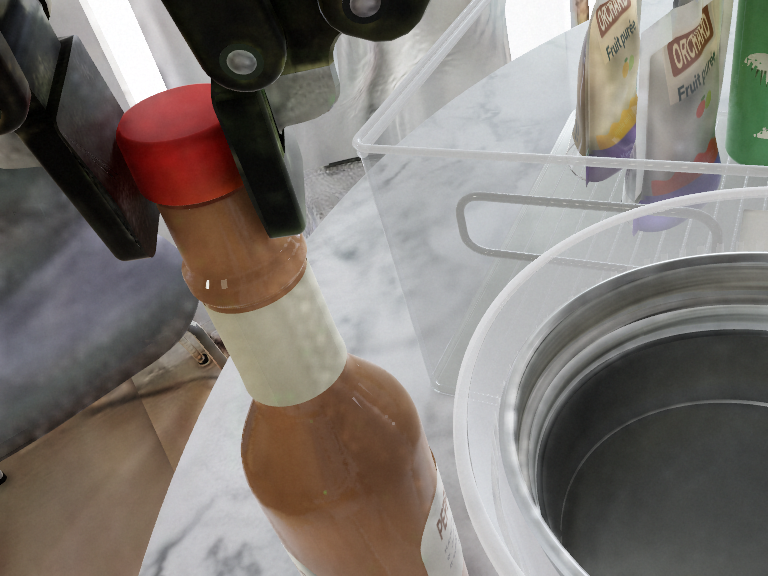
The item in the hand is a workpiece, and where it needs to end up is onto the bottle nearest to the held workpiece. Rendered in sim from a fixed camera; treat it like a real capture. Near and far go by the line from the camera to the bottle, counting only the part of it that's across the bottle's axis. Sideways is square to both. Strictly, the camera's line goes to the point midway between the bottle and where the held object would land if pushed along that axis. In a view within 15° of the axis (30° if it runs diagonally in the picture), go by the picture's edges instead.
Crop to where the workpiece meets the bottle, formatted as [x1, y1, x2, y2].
[120, 50, 330, 260]
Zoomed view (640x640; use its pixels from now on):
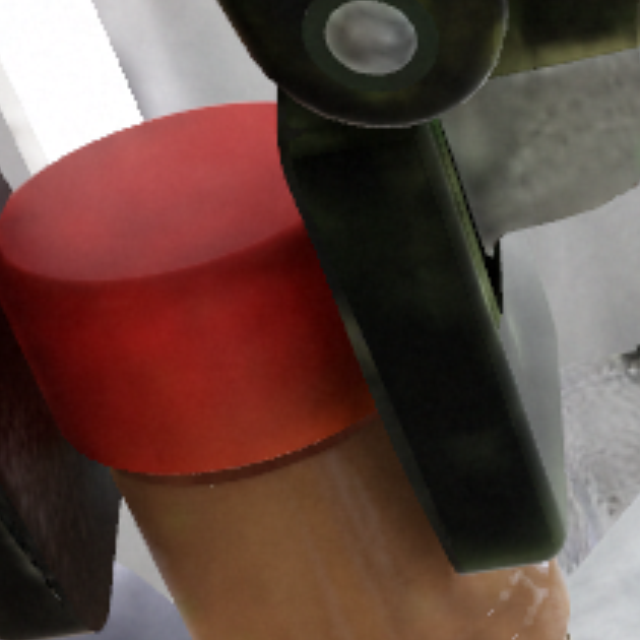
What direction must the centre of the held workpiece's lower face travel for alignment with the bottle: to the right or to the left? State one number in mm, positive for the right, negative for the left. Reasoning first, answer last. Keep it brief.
Leading end at (248, 363), bottle at (267, 380)
Gap along the axis ≈ 1.5 mm
Pushed straight on, it lands at (257, 382)
Its miss has a component of 10.0 px to the left
Scale that way ≈ 15.91 px/mm
Offset = 10.0 / 15.91 = 0.6 mm
Final answer: 0.6
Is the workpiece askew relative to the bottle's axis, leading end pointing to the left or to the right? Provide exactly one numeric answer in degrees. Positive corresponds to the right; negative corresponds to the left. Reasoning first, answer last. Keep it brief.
Leading end at (248, 363)
10 mm back along its center line: (200, 220)
If it were straight, that would be at (187, 222)
The difference has a component of 13.8 px to the right
At about 16.78 px/mm, that's 13.8 / 16.78 = 0.8 mm
Its top leans asin(0.8 / 10) = 5° that way, so its leading end points to the left
Final answer: -5
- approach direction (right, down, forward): [0.21, 0.74, 0.63]
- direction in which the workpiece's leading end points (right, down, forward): [0.13, 0.76, 0.64]
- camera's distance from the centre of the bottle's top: 14.6 cm
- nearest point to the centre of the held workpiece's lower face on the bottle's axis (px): (258, 361)
